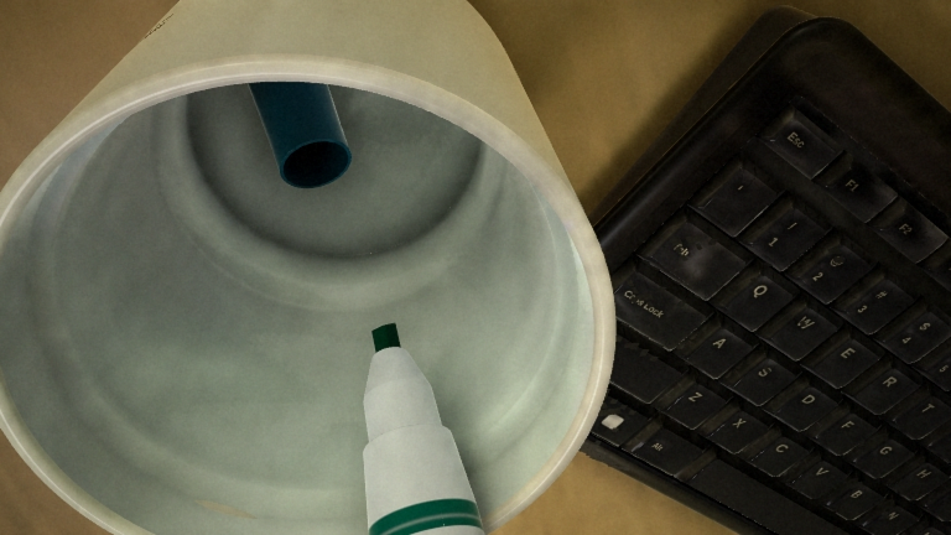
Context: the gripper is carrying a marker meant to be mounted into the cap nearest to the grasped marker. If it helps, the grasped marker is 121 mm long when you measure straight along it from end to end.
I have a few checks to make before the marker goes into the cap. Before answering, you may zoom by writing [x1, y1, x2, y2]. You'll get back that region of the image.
[150, 100, 540, 490]
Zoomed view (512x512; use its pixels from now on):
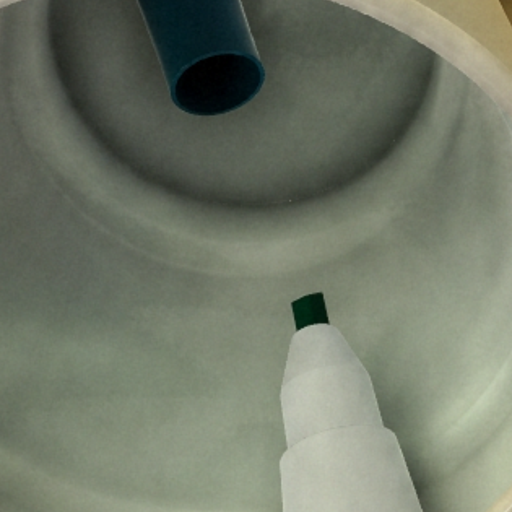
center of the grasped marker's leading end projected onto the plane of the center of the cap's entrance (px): [241, 105]
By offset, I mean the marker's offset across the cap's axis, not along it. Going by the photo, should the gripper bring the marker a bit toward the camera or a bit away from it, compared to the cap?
A bit toward the camera, 7 mm.
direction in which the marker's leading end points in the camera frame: [-0.23, -0.80, 0.55]
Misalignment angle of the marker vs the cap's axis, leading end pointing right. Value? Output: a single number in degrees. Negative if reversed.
6.8
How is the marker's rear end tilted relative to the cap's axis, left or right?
left
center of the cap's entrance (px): [218, 84]
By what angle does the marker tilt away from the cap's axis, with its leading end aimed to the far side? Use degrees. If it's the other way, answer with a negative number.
4.0
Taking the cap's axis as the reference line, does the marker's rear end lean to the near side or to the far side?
near side
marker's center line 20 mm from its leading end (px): [335, 420]
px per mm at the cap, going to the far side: 4.3
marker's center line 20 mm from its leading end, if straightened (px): [354, 418]
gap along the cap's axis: 35 mm
